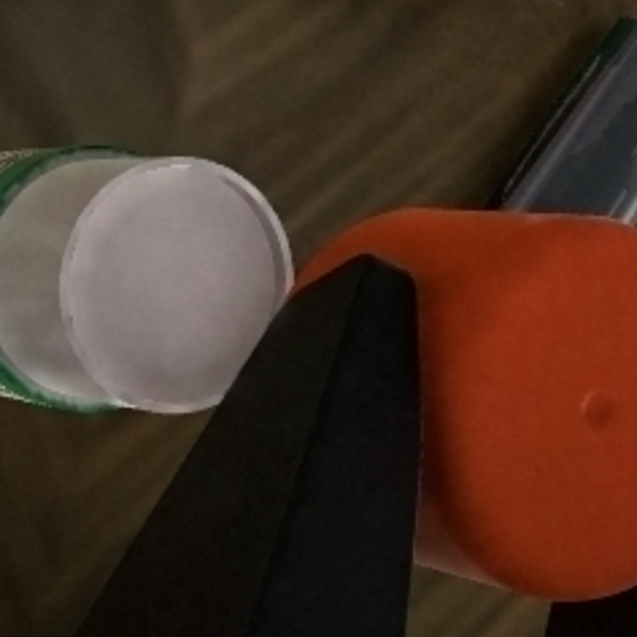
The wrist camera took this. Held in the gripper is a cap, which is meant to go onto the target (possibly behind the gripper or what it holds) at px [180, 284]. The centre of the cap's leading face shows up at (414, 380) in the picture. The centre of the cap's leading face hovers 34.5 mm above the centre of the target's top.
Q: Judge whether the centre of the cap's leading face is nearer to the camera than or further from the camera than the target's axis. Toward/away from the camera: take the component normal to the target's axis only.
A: Further
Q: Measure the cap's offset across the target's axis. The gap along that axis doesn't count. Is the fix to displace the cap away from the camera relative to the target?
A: No
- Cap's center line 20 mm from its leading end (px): (569, 404)
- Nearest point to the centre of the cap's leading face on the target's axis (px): (375, 299)
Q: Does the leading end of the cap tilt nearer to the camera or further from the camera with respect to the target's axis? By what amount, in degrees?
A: 0°
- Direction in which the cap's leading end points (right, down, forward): [-0.53, 0.05, 0.85]
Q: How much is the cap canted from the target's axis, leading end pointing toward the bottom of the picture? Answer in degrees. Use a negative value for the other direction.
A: -1
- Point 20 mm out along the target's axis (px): (285, 292)
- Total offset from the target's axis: 7.0 mm
